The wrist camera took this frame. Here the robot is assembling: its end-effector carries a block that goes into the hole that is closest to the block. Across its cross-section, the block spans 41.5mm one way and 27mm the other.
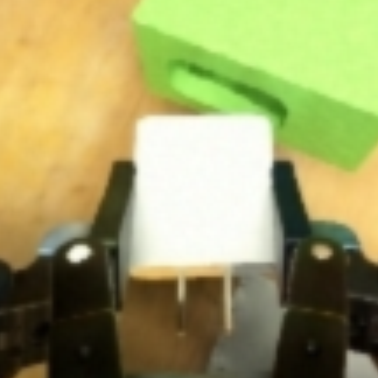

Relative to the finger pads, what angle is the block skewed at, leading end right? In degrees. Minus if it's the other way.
-1
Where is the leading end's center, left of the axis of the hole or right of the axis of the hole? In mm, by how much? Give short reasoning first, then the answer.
Leading end at (204, 130), hole at (225, 95)
Gap along the axis ≈ 13.9 mm
Pushed straight in, it lands at (221, 93)
Its miss has a component of 4.7 px left
Scale that way ≈ 3.04 px/mm
Offset = 4.7 / 3.04 = 1.5 mm
Answer: 1.5 mm left
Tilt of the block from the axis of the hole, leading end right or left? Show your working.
Leading end at (204, 130)
50 mm back along its center line: (204, 304)
If it were straight, that would be at (129, 289)
The difference has a component of 74.3 px right
At about 3.65 px/mm, that's 74.3 / 3.65 = 20.4 mm
Its rear end leans asin(20.4 / 50) = 24° that way, so its leading end points left
Answer: Left
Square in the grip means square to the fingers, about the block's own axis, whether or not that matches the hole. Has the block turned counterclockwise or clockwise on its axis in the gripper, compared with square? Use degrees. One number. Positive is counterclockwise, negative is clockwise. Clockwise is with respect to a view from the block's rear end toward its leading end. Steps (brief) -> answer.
Across its leading end, its midline runs from (137, 131) to (269, 129)
Square in the fingers, that would run from (137, 131) to (269, 129)
So it's rolled about 0°
Answer: 0
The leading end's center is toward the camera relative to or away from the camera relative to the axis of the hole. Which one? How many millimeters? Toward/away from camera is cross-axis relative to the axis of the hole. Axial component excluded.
Hard to tell from this view: somewhere between 11.0 mm toward and 2.0 mm away. A closer look or another angle would help.
